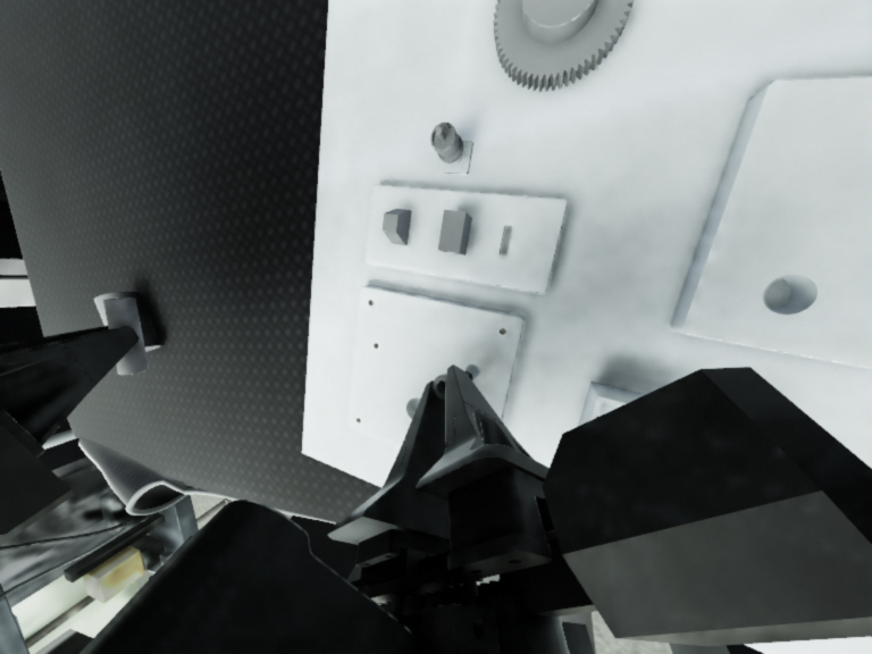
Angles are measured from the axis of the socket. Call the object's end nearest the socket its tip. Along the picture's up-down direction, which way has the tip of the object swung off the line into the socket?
Downward
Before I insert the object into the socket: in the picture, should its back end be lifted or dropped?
Dropped
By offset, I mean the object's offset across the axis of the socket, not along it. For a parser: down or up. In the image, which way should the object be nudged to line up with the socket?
up
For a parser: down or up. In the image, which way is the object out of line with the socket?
down
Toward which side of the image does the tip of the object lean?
Right
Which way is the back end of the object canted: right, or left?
It's canted left.
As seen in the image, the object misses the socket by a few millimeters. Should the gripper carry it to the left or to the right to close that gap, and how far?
To the right, 1.8 mm
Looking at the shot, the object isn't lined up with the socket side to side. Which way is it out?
Left
